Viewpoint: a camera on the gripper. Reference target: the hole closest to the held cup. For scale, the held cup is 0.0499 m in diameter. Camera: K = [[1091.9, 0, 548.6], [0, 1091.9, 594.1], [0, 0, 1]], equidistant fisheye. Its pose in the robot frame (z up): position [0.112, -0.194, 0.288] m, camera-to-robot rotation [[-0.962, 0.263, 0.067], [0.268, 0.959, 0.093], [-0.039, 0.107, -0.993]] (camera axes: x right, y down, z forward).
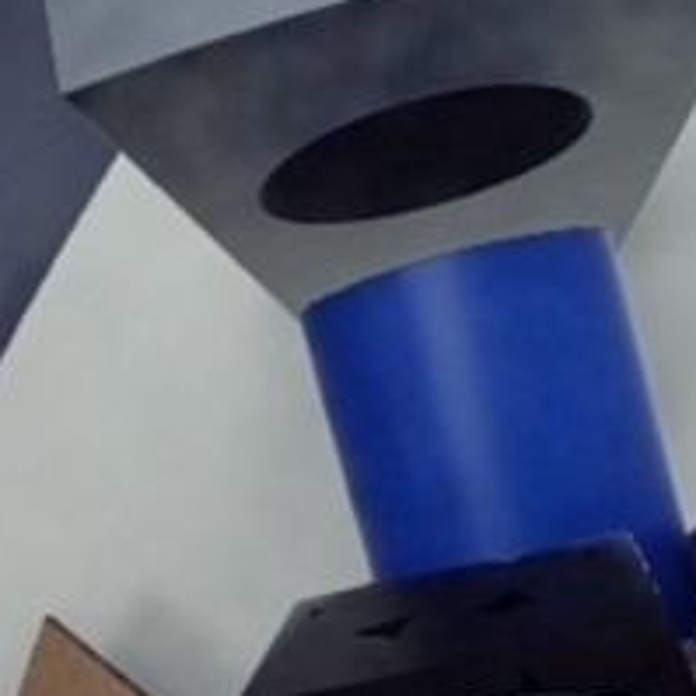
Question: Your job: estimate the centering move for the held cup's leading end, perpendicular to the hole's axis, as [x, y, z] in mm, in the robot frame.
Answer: [-1.1, 0.0, 4.5]
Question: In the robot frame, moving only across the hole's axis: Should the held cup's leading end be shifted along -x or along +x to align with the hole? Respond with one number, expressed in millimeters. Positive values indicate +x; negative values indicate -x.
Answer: -1.1
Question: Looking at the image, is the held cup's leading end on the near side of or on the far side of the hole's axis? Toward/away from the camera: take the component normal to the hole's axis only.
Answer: far side
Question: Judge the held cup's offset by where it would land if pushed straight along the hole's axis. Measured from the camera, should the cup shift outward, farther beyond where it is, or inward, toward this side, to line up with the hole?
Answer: Inward
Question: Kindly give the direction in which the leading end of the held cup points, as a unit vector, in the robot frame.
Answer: [-0.02, -1.00, 0.09]
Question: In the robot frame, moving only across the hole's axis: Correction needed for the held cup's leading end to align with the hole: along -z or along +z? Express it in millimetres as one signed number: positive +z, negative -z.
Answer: 4.5
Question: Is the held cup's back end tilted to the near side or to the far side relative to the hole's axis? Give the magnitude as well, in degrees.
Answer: far side, 5 deg
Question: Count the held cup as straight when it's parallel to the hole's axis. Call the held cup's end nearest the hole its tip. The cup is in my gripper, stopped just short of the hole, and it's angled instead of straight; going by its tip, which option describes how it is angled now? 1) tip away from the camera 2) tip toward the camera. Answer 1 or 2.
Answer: 2
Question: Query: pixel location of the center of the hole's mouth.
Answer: (427, 160)
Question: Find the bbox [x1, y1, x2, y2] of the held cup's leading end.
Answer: [298, 227, 609, 318]
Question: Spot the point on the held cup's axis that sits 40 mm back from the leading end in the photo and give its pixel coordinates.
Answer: (519, 519)
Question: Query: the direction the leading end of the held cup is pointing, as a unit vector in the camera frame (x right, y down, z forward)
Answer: [-0.25, -0.95, -0.18]
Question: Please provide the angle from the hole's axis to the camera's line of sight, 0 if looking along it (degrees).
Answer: 72 deg
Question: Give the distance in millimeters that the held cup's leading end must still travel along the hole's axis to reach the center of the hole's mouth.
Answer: 17.9 mm
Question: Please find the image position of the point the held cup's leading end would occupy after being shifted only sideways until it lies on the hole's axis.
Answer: (457, 266)
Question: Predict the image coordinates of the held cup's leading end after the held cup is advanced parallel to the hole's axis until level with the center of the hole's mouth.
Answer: (425, 170)
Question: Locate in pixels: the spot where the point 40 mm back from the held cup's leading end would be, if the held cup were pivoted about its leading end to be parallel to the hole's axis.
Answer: (522, 519)
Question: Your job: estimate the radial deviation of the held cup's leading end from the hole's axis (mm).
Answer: 4.6 mm
